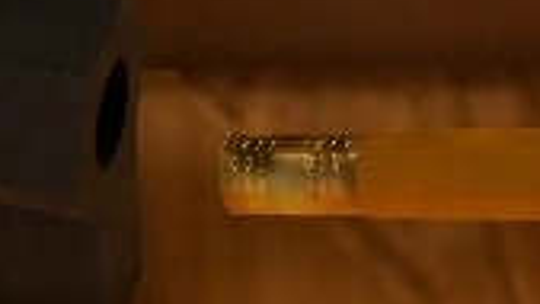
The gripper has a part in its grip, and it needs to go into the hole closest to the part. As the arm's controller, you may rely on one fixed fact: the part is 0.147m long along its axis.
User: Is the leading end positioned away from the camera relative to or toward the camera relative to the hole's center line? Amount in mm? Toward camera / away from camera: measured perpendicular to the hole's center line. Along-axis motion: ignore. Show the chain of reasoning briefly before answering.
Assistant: Leading end at (235, 173), hole at (112, 112)
Gap along the axis ≈ 11.9 mm
Pushed straight in, it lands at (112, 149)
Its miss has a component of 6.5 px away from the camera
Scale that way ≈ 2.59 px/mm
Offset = 6.5 / 2.59 = 2.5 mm
Final answer: Away, 2.5 mm
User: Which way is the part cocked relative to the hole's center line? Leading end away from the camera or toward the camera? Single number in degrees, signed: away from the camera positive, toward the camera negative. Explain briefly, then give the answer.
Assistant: If it were straight, the part would be seen about 80° from end-on
It's seen about 64° from end-on
Its rear end leans 80 - 64 = 16° toward the camera, so its leading end points away from the camera
Final answer: 16
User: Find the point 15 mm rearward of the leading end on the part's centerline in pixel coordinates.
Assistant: (387, 172)
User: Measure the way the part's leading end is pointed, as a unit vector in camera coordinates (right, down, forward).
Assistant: [-0.89, 0.00, 0.45]
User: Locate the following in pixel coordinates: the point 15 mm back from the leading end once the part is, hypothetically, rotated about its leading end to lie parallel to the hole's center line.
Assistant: (394, 203)
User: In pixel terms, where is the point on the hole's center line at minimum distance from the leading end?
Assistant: (237, 135)
